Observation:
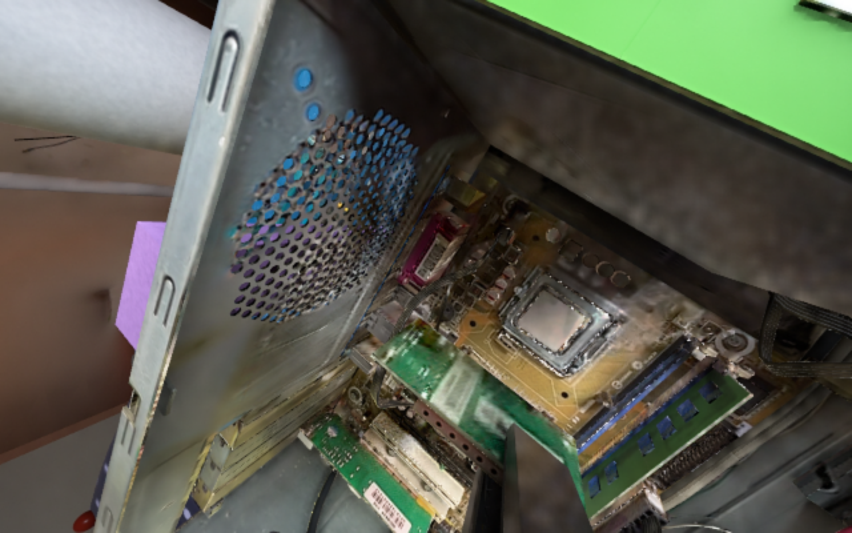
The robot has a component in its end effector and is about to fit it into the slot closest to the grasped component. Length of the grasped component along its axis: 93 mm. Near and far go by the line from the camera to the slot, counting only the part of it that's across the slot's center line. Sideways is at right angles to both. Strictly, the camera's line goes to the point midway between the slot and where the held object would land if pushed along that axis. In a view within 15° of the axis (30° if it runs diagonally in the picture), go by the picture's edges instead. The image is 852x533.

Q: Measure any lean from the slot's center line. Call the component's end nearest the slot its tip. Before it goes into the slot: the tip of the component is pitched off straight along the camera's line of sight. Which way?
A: Toward the lens
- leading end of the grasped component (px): (394, 339)
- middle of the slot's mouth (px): (304, 268)
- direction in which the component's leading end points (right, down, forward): [-0.79, -0.57, 0.22]
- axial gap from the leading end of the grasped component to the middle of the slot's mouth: 61.7 mm
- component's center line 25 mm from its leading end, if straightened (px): (436, 375)
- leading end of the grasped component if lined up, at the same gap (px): (391, 344)
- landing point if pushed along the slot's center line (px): (306, 263)
